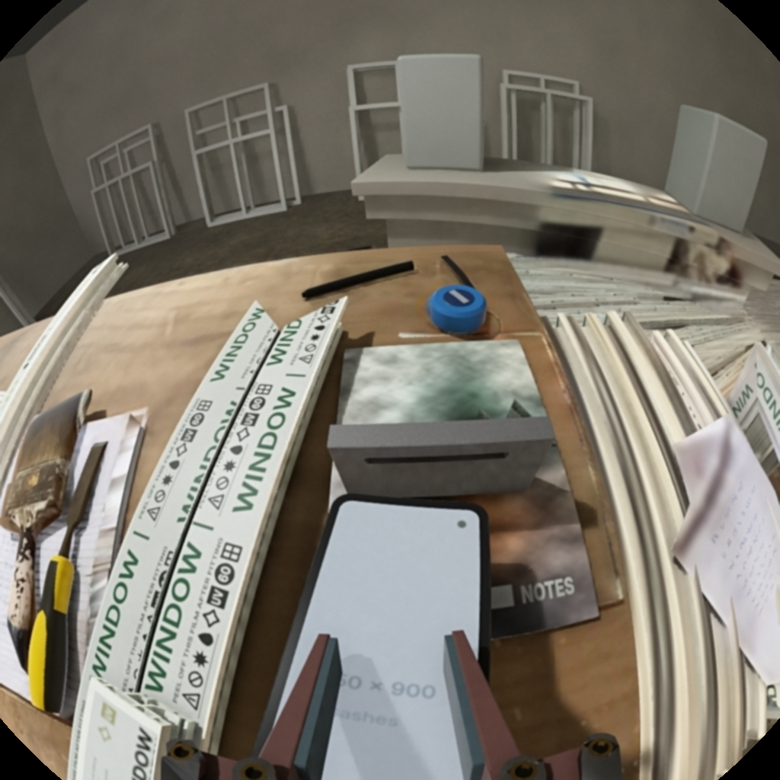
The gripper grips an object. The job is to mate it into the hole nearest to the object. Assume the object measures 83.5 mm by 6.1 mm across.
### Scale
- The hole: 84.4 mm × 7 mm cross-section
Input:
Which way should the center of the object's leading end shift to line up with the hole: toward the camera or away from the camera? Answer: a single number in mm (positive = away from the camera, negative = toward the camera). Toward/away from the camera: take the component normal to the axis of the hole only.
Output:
-0.6
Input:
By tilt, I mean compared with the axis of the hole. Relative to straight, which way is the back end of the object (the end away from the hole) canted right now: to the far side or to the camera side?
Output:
Camera side
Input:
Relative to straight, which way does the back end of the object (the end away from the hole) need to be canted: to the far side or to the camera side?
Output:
Far side
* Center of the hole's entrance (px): (437, 459)
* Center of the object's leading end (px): (410, 500)
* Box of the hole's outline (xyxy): [363, 452, 509, 463]
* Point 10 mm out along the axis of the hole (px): (438, 474)
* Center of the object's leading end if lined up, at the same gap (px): (439, 499)
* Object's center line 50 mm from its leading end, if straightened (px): (411, 591)
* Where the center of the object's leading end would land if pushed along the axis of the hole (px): (410, 460)
